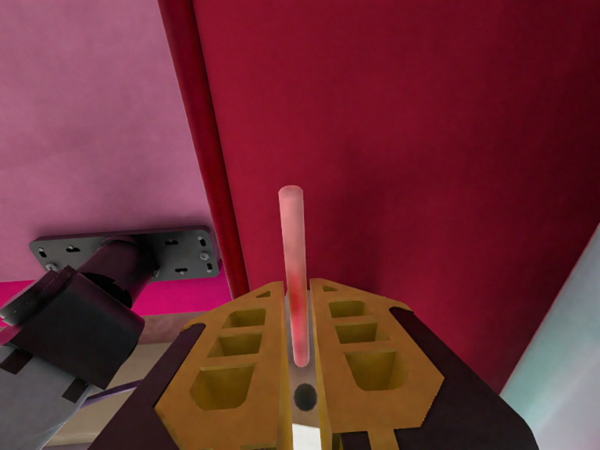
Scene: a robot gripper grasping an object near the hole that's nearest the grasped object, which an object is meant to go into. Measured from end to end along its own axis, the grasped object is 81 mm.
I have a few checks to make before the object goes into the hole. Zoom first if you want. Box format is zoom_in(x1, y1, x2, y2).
zoom_in(250, 310, 380, 440)
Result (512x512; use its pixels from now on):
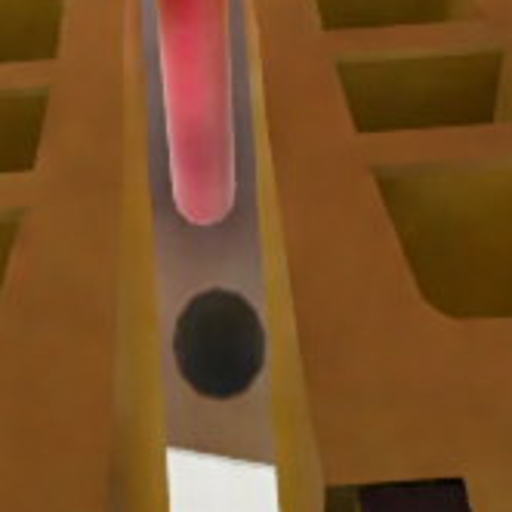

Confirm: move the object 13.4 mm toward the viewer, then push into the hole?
Yes. It's already straight, so go ahead.
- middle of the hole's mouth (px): [219, 341]
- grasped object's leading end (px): [204, 194]
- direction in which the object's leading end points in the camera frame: [0.04, 0.86, 0.50]
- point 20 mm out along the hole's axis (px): [210, 230]
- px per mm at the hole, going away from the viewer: 10.5
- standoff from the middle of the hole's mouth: 4.1 mm
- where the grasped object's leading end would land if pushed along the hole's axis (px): [206, 215]
